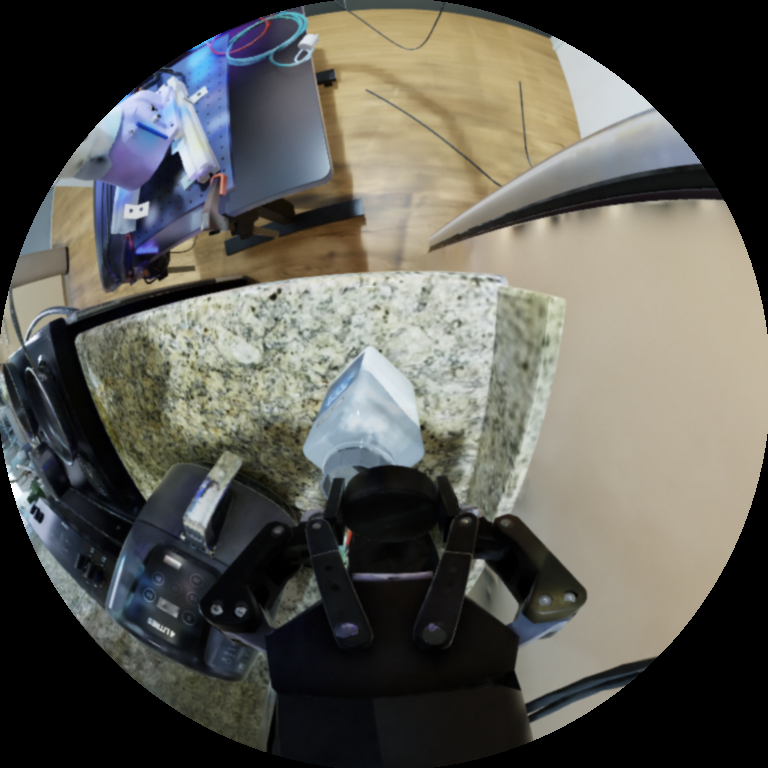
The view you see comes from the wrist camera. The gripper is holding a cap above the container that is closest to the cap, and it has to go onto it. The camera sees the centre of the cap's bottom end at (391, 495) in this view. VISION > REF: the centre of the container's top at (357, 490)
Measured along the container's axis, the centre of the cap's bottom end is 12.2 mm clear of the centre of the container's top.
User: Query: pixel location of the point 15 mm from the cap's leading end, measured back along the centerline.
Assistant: (391, 515)
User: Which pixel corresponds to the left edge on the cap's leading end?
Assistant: (344, 492)
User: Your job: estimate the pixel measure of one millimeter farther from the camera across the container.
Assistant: 1.0
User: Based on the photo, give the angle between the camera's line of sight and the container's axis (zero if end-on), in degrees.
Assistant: 48 deg
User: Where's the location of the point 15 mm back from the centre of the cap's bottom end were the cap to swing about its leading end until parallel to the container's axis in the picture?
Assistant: (391, 514)
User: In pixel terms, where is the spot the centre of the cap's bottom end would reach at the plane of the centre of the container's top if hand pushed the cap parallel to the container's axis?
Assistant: (390, 481)
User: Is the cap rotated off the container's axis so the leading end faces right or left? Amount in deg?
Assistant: Left, 1 deg
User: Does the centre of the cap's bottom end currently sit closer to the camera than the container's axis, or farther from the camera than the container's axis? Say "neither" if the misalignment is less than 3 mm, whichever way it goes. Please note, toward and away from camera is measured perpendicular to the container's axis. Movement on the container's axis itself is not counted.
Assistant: Closer
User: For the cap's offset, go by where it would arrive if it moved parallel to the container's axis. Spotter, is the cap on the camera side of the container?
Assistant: Yes
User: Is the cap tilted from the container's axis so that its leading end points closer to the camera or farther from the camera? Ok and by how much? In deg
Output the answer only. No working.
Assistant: Closer, 5 deg
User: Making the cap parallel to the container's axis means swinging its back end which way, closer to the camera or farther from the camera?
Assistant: Closer
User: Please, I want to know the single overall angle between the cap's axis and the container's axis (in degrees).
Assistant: 5 deg
